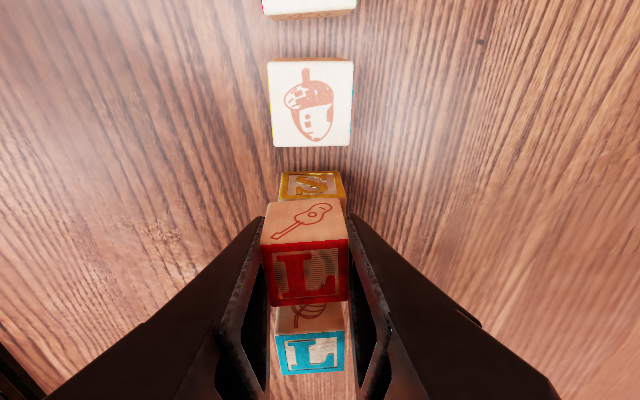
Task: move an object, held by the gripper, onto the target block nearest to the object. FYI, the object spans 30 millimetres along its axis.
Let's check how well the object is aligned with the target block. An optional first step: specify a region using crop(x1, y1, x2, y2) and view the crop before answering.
crop(220, 170, 370, 320)
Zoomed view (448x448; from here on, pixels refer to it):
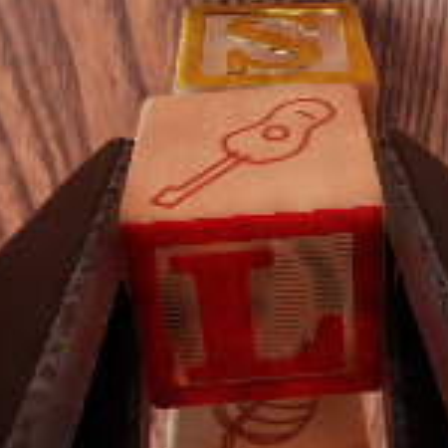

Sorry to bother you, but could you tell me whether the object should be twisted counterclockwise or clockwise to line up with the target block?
Clockwise

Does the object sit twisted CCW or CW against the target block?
It sits twisted 3° CCW.

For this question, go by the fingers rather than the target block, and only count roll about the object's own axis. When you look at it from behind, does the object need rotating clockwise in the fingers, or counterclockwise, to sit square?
clockwise

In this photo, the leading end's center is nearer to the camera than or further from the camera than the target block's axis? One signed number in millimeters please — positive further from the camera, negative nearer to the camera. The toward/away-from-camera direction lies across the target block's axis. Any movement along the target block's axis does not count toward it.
-1

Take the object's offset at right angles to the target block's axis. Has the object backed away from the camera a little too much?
No

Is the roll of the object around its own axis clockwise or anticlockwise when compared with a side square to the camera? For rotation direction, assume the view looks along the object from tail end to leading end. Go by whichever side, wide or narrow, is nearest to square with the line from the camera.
anticlockwise

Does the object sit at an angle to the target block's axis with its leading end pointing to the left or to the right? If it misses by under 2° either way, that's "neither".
neither
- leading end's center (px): x=256, y=174
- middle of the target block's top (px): x=278, y=170
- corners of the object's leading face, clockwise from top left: x=142, y=93, x=355, y=78, x=358, y=245, x=168, y=260
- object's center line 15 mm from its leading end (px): x=258, y=237
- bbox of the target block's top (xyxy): [170, 80, 380, 251]
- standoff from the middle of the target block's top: 2 mm
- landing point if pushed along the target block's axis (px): x=256, y=166
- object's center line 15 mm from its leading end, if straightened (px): x=258, y=239
